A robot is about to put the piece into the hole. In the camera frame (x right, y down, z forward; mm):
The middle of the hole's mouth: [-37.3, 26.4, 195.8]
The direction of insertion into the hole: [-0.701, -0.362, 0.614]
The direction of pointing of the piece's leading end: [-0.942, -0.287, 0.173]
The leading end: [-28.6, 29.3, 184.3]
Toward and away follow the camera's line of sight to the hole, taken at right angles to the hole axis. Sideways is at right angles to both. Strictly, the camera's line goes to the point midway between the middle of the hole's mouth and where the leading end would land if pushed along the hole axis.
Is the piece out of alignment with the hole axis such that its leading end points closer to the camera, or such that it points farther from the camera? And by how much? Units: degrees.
closer, 24°
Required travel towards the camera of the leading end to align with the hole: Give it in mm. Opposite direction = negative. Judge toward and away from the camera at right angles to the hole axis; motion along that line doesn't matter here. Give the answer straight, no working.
-3.7
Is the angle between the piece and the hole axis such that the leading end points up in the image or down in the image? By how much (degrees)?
down, 17°
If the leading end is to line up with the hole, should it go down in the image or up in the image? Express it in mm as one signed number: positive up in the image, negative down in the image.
-0.4
